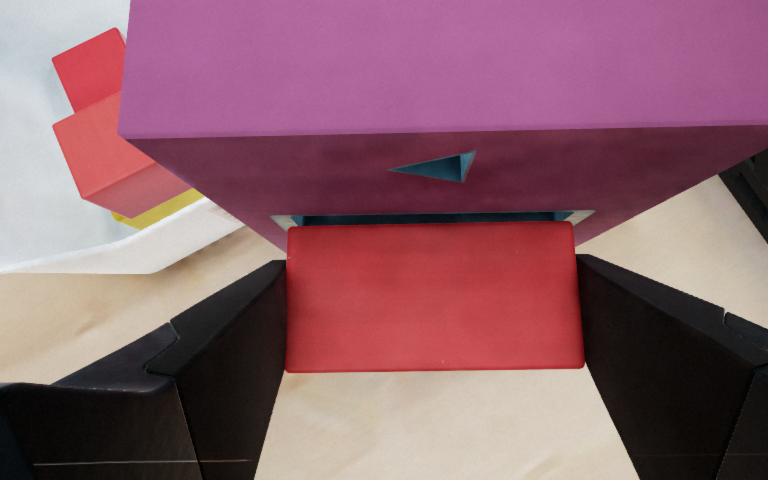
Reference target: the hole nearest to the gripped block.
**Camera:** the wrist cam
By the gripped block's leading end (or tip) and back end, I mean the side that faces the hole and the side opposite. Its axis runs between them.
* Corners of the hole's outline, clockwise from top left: (289, 216), (575, 211), (553, 227), (303, 231)
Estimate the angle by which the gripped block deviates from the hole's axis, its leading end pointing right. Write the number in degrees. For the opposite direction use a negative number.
0
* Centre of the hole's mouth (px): (429, 222)
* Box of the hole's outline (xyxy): [289, 211, 575, 231]
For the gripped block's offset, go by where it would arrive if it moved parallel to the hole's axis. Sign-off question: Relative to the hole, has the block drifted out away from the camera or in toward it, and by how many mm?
In toward the camera, 1.9 mm
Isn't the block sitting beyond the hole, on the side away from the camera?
No
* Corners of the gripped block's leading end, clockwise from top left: (285, 225), (574, 219), (552, 233), (299, 238)
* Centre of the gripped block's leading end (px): (427, 229)
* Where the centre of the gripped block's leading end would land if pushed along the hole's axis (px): (426, 220)
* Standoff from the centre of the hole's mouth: 2.1 mm
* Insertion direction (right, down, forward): [-0.01, -0.98, 0.19]
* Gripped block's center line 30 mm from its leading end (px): (431, 366)
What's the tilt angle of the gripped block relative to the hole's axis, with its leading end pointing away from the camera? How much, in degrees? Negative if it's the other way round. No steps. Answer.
0
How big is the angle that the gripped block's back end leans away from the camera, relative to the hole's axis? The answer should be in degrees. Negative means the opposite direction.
0
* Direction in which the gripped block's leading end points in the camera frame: [-0.02, -0.98, 0.19]
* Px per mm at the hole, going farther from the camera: 1.0
